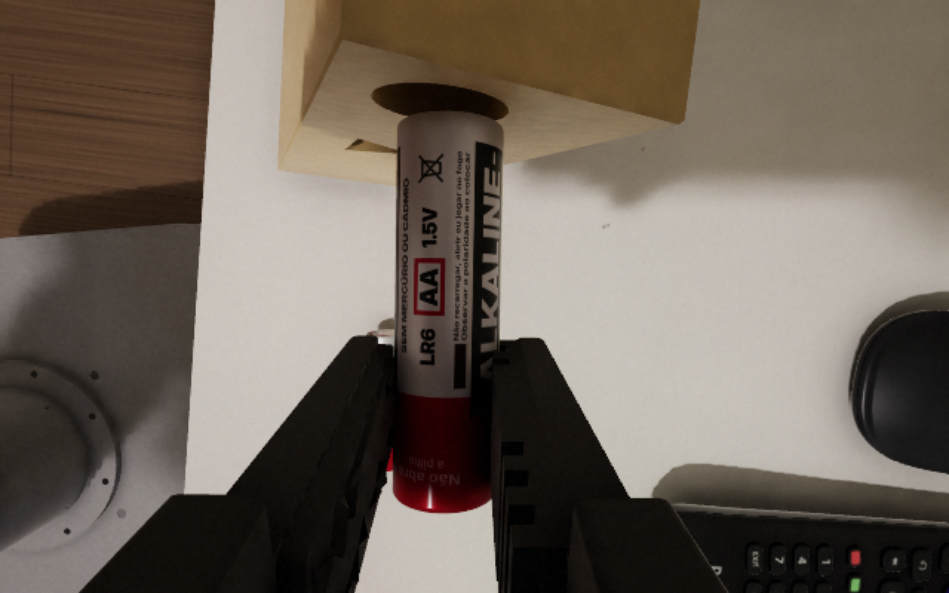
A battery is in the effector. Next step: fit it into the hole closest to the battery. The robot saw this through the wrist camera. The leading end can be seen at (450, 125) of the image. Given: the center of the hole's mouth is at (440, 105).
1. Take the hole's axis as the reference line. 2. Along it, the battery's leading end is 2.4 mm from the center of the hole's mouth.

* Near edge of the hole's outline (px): (441, 84)
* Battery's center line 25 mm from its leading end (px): (447, 314)
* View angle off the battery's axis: 73 deg
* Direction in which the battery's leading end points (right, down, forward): [0.02, -1.00, -0.03]
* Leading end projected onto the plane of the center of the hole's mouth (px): (452, 106)
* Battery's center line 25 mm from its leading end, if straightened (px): (435, 312)
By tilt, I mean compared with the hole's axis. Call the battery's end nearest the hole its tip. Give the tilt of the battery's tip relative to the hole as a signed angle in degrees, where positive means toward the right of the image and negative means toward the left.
-4°
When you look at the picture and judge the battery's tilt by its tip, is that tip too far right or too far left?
The tip is too far left.
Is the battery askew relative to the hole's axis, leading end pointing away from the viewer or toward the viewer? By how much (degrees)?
5 deg away
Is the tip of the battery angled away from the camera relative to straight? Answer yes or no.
yes
